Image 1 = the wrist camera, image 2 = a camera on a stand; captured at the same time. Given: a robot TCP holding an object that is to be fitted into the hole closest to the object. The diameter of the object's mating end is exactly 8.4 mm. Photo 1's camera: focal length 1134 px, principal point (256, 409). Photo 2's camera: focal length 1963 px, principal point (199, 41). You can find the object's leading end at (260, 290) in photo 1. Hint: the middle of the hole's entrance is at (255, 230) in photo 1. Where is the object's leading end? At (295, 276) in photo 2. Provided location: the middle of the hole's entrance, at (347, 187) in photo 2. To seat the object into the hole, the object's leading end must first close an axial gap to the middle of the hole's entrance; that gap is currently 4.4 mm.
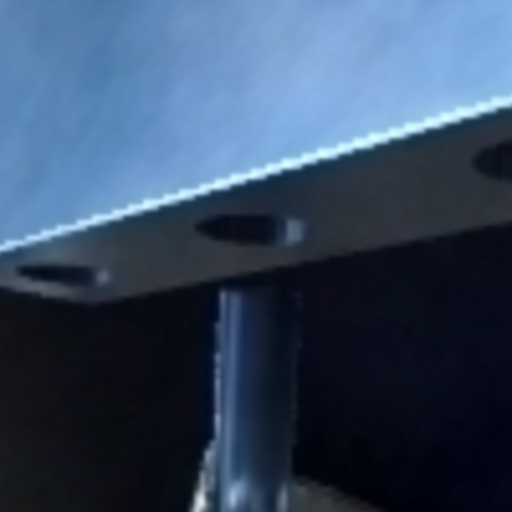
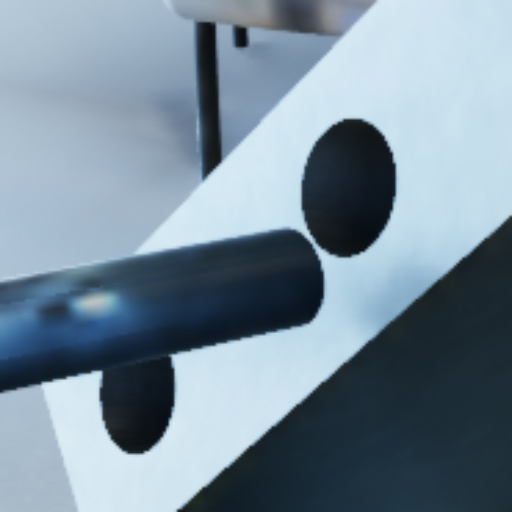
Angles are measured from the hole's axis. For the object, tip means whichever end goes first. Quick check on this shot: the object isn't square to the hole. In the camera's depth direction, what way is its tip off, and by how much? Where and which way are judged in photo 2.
Toward the camera, 3°
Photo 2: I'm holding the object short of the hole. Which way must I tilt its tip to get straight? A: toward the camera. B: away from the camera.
B
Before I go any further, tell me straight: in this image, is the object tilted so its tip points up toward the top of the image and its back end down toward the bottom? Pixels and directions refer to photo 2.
Yes
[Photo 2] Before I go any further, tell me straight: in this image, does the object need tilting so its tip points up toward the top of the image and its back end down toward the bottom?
No
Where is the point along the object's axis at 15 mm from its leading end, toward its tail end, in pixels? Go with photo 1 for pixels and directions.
(254, 430)
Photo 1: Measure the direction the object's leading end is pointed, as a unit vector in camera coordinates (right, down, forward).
[0.05, -0.99, -0.14]
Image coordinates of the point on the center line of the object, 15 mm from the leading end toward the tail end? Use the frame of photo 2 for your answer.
(149, 305)
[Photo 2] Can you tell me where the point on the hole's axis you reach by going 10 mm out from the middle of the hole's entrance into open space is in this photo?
(259, 175)
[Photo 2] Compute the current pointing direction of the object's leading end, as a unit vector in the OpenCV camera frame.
[0.81, -0.09, 0.58]
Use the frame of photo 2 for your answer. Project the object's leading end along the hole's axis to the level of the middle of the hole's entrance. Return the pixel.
(333, 279)
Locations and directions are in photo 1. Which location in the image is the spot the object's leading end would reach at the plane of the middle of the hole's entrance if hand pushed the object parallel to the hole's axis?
(262, 249)
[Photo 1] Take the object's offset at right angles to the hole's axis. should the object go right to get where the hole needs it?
no
